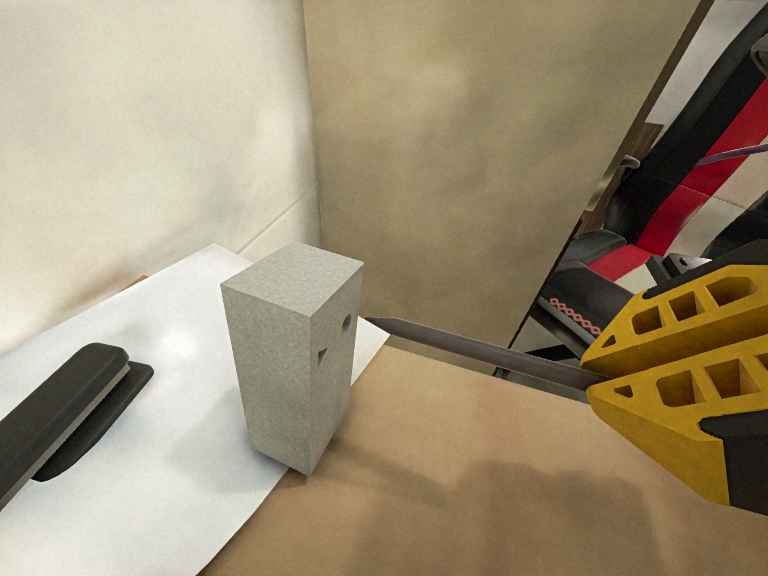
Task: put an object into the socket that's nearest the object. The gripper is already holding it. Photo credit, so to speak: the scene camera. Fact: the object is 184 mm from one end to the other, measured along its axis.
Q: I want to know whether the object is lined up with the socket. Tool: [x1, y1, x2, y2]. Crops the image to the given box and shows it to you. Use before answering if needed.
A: [310, 260, 430, 380]
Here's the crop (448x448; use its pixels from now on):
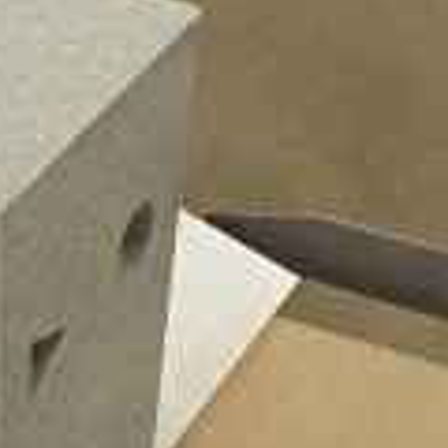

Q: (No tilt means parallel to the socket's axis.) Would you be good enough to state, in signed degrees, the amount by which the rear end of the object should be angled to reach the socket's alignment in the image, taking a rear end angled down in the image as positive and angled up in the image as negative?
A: +3°

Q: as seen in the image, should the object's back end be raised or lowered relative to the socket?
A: it should be lowered.

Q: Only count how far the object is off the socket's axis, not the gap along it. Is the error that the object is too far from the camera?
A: Yes

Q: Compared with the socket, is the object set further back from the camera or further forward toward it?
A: Further back

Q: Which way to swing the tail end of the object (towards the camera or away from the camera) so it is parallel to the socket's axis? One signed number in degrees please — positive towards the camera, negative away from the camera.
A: -2

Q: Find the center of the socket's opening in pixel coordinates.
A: (135, 239)

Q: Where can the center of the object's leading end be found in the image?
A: (203, 217)

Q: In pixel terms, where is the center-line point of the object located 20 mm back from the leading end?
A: (354, 260)

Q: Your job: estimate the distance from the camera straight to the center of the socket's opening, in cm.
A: 14.3 cm

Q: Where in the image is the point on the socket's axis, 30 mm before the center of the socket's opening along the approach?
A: (365, 322)

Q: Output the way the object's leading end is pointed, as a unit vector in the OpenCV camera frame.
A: [-0.94, -0.24, 0.26]

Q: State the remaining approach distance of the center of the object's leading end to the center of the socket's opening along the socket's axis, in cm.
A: 0.61 cm

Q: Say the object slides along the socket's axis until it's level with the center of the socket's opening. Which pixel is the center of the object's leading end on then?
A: (159, 202)

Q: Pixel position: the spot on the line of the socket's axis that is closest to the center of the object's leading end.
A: (180, 255)
